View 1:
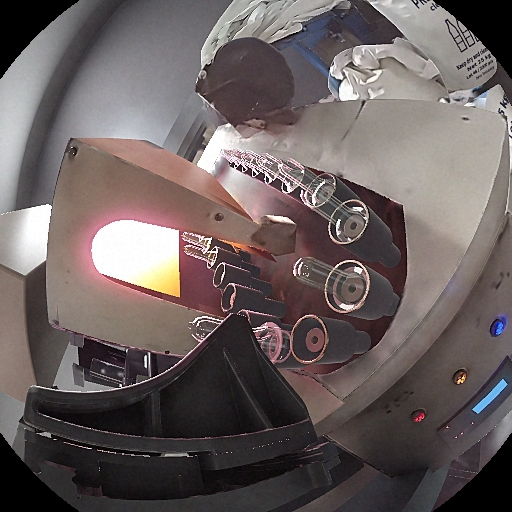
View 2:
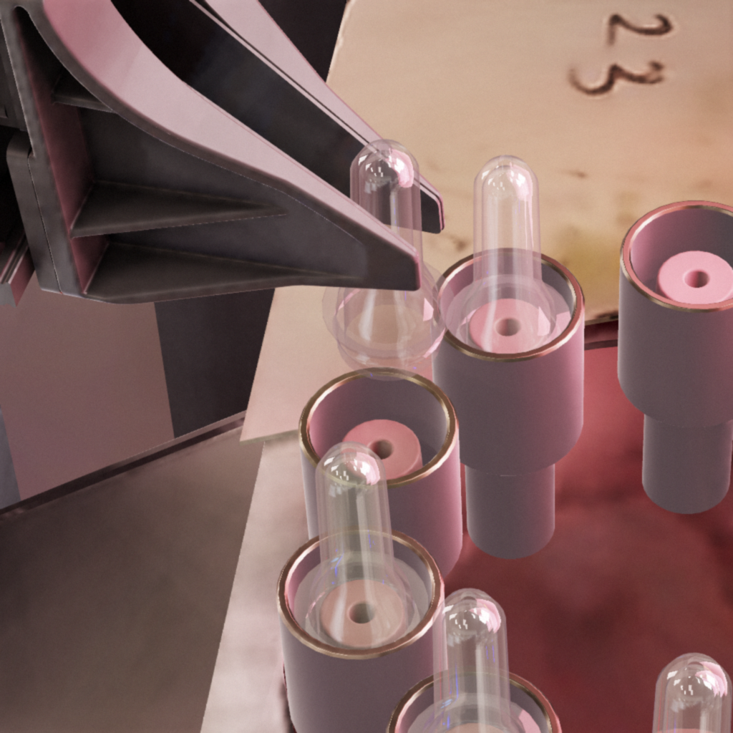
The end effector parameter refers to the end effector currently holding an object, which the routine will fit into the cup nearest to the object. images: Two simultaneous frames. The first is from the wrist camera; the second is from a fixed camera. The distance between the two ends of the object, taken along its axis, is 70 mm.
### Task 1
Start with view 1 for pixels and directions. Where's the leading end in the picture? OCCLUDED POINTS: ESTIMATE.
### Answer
(279, 346)

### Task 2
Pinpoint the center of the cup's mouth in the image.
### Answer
(307, 339)

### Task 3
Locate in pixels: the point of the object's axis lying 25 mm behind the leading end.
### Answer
(252, 341)

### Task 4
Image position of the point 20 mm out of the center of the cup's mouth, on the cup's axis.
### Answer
(288, 337)

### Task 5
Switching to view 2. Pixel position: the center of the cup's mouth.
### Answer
(378, 425)

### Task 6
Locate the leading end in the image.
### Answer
(389, 339)

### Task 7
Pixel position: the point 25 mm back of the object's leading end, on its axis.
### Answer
(387, 273)

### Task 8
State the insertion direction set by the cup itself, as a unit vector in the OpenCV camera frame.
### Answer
[0.05, 0.66, 0.75]

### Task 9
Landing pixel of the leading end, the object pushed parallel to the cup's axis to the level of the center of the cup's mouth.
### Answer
(392, 390)

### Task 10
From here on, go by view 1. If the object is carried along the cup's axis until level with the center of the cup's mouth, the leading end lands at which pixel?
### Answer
(297, 347)

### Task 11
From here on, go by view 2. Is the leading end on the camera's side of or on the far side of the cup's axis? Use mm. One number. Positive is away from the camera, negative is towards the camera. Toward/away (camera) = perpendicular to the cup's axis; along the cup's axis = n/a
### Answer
10.9

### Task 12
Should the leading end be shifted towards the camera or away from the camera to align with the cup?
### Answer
Towards

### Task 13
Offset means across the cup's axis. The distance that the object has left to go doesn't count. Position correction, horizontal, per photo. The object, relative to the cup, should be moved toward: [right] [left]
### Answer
Left

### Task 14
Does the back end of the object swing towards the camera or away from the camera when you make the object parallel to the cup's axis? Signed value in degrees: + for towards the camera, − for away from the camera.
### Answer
-4

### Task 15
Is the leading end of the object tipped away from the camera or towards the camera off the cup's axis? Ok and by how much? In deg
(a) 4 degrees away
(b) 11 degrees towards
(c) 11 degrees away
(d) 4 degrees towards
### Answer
a

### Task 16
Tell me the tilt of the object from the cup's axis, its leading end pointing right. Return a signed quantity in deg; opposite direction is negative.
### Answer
-1

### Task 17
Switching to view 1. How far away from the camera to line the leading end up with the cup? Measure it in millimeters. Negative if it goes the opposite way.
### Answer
-9.5

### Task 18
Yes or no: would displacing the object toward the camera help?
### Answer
Yes
